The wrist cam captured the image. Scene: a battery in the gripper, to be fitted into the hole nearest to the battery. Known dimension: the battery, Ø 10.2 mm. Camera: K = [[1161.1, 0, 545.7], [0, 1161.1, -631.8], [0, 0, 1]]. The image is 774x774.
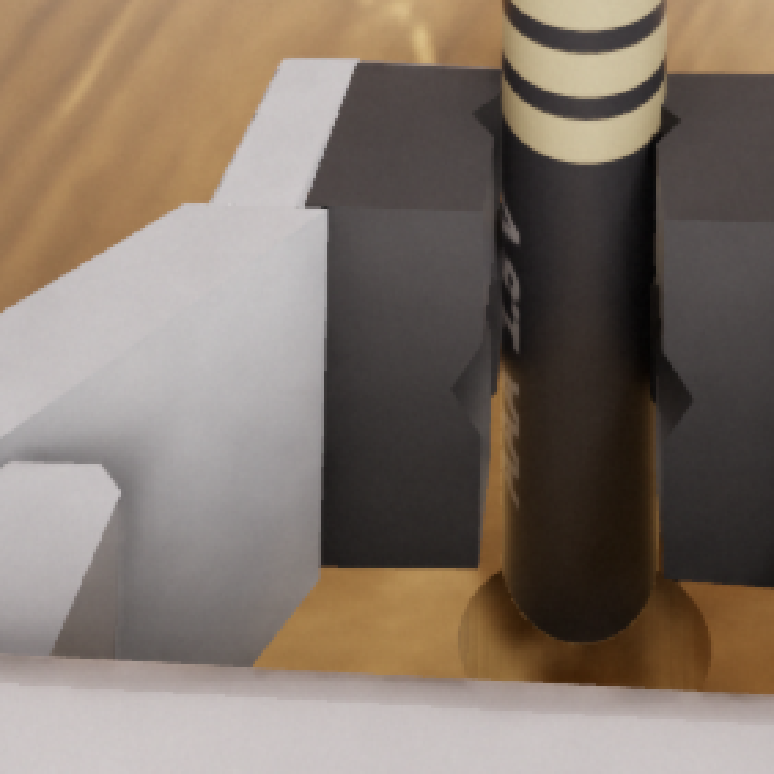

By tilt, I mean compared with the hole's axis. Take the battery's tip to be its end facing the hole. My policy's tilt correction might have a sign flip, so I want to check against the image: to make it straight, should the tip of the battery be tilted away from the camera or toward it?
The tip should be tilted toward the camera.
